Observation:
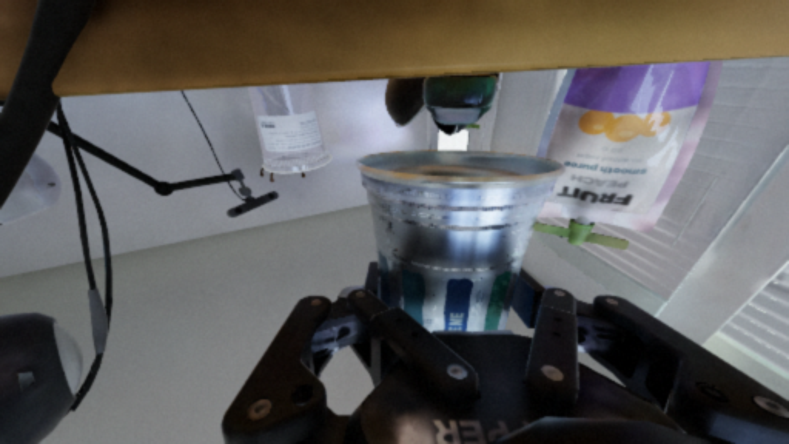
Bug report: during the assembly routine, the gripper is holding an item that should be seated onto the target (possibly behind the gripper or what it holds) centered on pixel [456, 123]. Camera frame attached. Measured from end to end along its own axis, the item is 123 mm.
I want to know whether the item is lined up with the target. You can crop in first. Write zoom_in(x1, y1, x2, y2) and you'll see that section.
zoom_in(260, 20, 590, 350)
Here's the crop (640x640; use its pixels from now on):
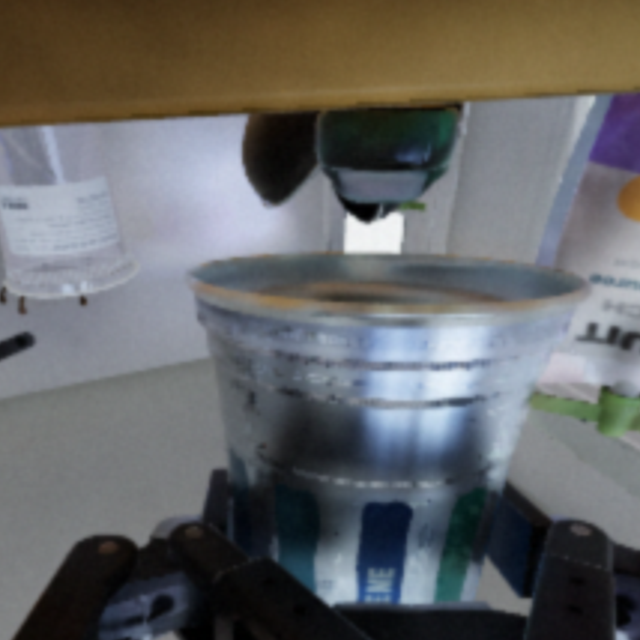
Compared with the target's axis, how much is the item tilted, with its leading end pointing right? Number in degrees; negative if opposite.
0
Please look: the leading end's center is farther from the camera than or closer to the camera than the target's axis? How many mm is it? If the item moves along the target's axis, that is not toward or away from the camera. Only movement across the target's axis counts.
Can't tell exactly from this view: somewhere between 8.0 mm closer and 7.0 mm farther. A closer look or another angle would help.
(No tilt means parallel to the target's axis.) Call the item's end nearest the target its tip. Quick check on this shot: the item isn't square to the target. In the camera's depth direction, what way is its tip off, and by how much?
Away from the camera, 11°
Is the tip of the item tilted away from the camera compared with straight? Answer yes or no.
yes
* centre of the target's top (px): [380, 200]
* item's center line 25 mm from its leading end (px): [365, 361]
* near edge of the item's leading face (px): [369, 304]
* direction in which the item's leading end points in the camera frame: [0.00, -0.93, -0.36]
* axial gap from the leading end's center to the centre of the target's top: 16.6 mm
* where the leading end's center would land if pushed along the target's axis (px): [378, 200]
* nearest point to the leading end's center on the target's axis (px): [374, 268]
